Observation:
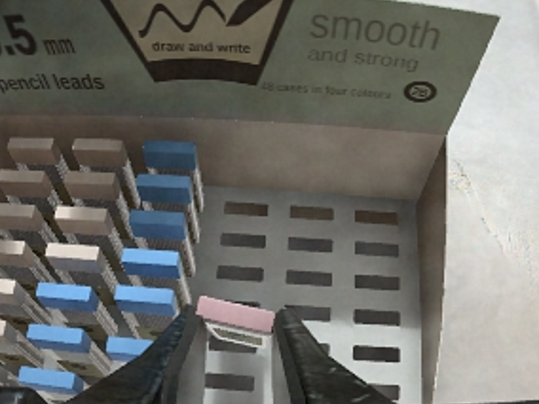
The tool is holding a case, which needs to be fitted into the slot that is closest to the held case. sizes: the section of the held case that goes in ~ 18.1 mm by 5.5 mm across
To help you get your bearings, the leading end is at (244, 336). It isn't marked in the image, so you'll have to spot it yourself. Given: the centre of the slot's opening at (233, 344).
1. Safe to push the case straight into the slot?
No. Swing the case's top 13.3 deg away from the viewer, pivoting on its leading end. Roll it 8.2 deg anticlockwise, as seen from its top. Move the case 4 mm to the left. Then guide it straight in.
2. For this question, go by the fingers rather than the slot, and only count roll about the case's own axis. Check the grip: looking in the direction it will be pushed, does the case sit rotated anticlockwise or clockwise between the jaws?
It sits rotated clockwise between the jaws.
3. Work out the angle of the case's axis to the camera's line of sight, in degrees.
4.4 deg
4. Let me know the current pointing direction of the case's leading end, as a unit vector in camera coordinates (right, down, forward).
[0.06, 0.22, 0.97]
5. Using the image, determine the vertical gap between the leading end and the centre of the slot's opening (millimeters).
8 mm
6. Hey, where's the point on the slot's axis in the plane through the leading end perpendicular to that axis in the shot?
(232, 337)
